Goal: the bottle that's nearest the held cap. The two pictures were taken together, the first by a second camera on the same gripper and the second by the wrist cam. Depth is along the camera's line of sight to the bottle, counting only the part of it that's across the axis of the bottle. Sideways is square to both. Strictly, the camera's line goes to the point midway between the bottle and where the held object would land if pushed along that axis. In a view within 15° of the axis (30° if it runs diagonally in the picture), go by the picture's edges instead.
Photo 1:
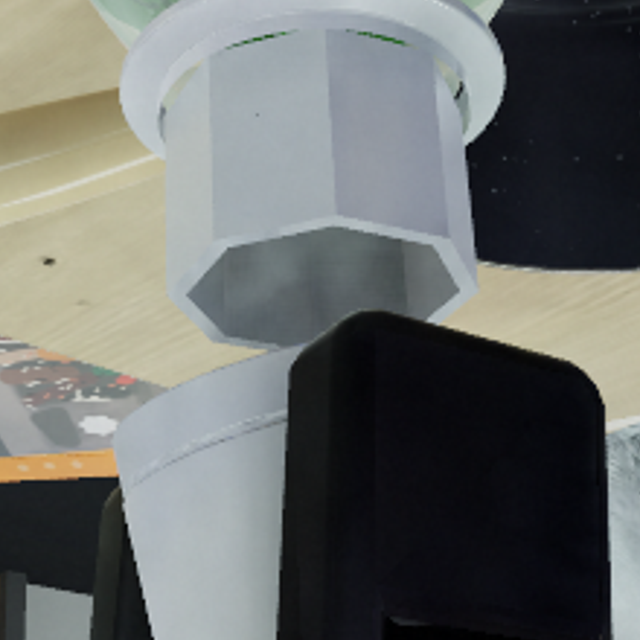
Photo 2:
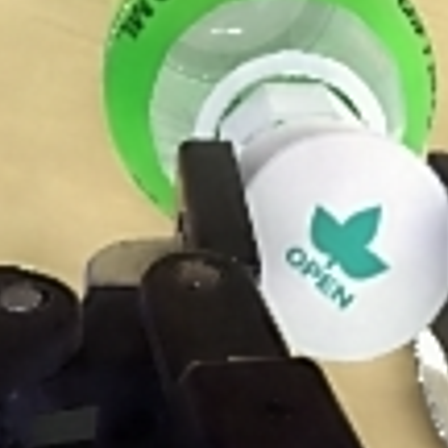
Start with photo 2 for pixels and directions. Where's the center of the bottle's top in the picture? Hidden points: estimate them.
[303, 186]

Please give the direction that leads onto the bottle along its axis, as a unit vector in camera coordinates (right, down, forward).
[0.03, -0.21, 0.98]

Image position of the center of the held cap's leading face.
[316, 221]

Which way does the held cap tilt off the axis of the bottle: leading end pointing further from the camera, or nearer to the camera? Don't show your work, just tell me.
further

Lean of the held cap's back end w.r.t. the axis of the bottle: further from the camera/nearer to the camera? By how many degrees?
12° nearer

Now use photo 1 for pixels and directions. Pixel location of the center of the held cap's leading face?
[302, 396]

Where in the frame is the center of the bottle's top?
[324, 293]

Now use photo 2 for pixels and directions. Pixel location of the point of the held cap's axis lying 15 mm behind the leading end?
[336, 237]

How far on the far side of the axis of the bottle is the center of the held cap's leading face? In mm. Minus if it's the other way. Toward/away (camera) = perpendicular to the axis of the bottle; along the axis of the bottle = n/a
+2.2

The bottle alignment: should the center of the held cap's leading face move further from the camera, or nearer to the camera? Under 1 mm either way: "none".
nearer

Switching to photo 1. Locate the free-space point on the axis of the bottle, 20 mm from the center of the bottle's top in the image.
[338, 532]

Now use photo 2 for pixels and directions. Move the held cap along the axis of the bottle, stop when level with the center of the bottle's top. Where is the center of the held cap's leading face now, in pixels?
[309, 199]

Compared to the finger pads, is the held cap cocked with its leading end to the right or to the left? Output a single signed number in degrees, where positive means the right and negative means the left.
0

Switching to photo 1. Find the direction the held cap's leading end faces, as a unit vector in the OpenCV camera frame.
[-0.25, -0.94, 0.25]

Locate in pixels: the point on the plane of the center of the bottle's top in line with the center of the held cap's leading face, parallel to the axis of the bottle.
[296, 294]

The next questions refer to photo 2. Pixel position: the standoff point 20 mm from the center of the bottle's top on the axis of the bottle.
[321, 237]

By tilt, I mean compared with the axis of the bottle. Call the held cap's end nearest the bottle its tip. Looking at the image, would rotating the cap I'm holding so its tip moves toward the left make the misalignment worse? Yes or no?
Yes

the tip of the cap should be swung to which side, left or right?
right

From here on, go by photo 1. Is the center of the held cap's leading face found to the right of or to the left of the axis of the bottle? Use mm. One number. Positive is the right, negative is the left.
-2.2

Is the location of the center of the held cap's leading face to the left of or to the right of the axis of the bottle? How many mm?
2.2 mm left
